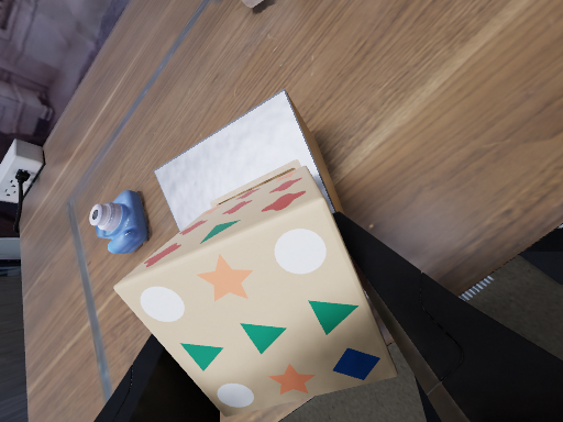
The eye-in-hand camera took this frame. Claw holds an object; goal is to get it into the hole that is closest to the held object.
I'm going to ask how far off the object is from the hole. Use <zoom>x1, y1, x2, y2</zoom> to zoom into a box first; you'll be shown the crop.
<zoom>160, 120, 460, 420</zoom>
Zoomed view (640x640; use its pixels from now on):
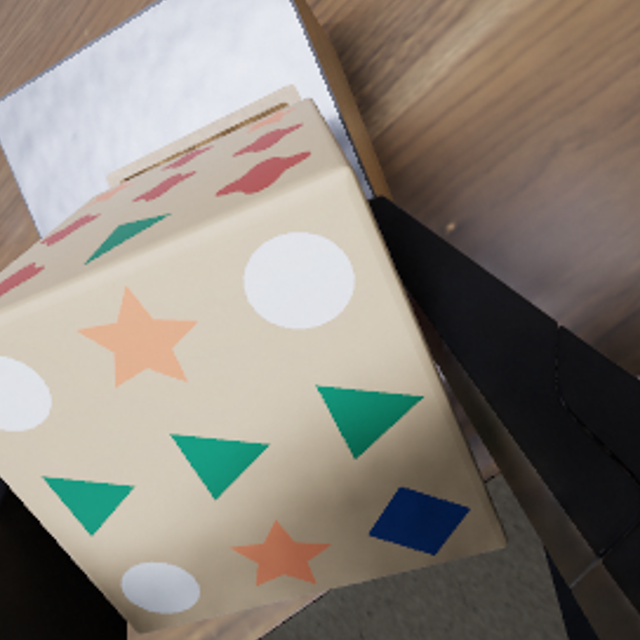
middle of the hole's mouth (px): (235, 236)
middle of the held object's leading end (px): (249, 250)
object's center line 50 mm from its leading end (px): (225, 415)
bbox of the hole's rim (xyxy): [117, 99, 371, 354]
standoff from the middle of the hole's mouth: 0.0174 m
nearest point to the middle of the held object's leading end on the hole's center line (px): (212, 251)
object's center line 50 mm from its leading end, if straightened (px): (139, 342)
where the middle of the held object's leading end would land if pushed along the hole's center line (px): (268, 235)
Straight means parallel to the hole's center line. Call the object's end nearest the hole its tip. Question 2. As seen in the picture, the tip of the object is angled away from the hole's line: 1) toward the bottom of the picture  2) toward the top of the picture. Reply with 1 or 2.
2
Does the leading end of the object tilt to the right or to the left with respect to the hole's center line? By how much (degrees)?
left, 13.1°
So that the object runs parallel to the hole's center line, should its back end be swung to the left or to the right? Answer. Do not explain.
left
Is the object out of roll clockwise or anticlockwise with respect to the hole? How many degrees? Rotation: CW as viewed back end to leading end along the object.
clockwise, 0.6°
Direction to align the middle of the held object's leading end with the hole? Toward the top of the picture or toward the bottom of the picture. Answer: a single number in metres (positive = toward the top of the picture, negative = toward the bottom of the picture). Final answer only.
-0.0010
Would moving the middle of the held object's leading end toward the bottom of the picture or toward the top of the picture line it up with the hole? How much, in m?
down, 0.0010 m
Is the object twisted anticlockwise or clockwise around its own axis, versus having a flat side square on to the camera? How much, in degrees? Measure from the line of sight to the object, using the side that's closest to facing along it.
anticlockwise, 33.3°
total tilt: 17.7°
